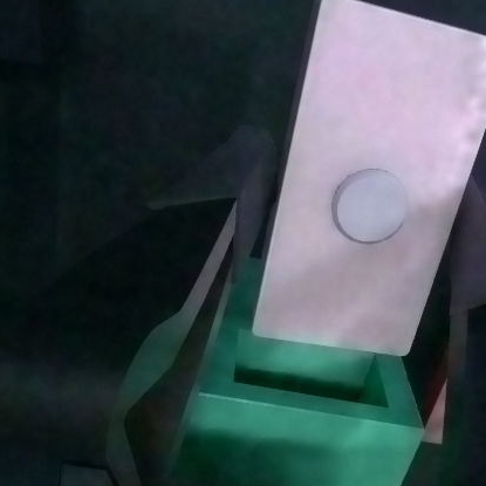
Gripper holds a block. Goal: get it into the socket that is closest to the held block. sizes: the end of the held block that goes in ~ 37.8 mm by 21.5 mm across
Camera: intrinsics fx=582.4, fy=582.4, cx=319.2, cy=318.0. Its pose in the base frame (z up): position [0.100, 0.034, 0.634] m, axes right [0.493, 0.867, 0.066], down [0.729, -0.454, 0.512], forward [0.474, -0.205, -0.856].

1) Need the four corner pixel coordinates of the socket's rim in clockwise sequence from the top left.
(239, 328), (375, 353), (389, 408), (233, 381)

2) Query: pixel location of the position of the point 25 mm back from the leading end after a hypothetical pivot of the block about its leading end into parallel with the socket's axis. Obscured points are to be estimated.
(353, 234)

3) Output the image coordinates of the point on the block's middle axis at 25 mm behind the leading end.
(351, 234)

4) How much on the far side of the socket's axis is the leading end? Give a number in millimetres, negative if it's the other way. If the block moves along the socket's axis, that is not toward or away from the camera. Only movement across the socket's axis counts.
-10.8

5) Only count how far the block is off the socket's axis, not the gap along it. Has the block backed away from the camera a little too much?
No

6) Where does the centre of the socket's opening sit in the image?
(310, 366)

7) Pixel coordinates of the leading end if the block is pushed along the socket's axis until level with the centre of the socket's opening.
(305, 388)

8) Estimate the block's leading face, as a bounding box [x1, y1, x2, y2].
[250, 291, 402, 361]

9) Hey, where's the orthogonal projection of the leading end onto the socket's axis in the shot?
(329, 305)

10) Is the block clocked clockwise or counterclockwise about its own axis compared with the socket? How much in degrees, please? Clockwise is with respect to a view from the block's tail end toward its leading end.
0 degrees

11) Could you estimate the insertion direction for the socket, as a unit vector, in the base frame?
[0.72, -0.70, 0.00]

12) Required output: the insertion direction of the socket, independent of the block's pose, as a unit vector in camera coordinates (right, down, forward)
[-0.25, 0.84, 0.48]

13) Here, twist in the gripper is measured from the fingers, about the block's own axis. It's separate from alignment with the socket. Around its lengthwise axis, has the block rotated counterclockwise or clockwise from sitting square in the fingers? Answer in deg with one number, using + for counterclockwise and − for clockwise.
+5

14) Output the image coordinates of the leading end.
(325, 325)

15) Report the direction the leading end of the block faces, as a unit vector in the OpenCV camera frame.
[-0.23, 0.84, 0.48]

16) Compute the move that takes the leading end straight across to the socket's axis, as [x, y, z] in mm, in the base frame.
[1.4, 1.4, -10.7]

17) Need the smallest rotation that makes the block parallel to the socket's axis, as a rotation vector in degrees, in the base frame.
[0, 0, -1]

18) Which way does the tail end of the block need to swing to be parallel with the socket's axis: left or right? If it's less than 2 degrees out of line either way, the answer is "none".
none

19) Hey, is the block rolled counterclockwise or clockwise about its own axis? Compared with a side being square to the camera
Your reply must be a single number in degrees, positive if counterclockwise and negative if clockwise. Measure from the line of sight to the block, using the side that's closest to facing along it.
+12

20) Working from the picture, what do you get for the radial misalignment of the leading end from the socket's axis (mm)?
10.9
